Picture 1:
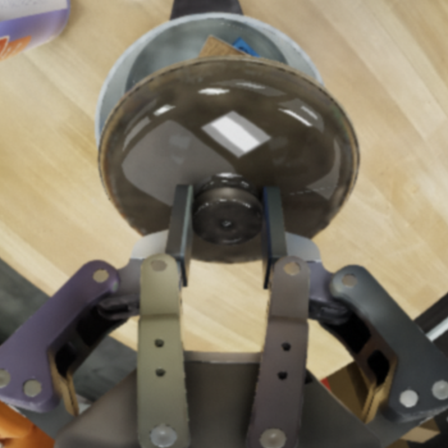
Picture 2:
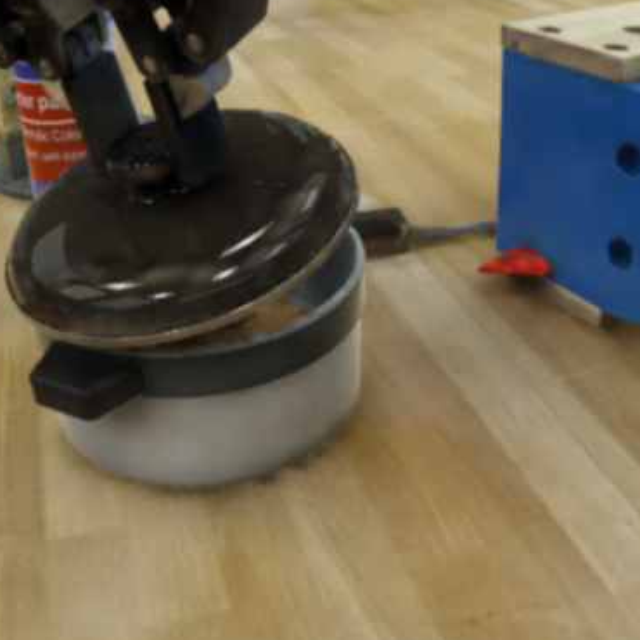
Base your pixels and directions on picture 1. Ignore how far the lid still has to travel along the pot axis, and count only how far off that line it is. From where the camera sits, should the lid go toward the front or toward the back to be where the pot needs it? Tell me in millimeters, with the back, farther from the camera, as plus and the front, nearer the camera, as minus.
-13.2 mm

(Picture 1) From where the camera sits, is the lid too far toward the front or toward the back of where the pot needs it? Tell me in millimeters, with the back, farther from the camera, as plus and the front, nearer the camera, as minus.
+13.2 mm

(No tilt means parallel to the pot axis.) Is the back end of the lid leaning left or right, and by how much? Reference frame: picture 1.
Left, 6°

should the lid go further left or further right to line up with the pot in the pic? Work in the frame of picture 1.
further left

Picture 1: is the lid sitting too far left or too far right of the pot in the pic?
too far right

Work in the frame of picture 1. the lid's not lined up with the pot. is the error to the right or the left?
to the right

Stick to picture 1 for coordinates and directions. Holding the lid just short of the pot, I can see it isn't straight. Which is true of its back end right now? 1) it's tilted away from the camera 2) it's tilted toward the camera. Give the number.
1

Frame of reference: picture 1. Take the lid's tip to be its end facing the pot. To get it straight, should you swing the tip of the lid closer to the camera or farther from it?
farther

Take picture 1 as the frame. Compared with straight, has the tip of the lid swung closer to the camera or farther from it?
closer
